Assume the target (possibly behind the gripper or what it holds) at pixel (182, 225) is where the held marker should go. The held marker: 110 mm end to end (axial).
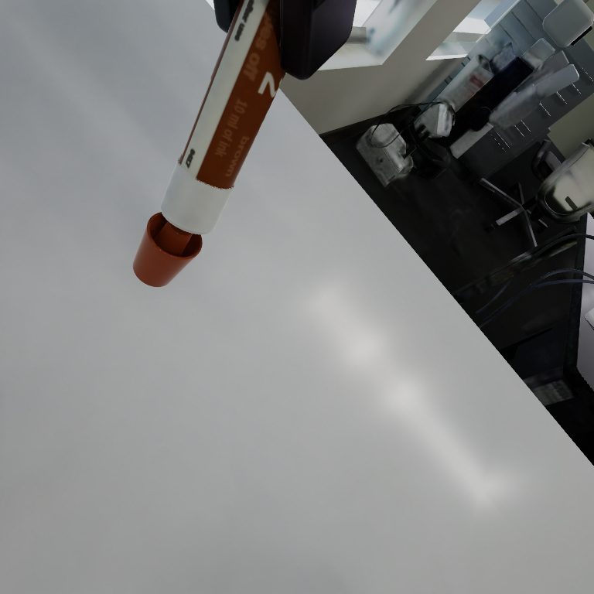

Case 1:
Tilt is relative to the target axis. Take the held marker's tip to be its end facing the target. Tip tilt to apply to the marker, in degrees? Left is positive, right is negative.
+9°

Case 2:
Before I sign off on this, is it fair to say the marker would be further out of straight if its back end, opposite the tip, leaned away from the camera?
Yes

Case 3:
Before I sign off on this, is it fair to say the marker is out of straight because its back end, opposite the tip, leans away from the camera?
Yes
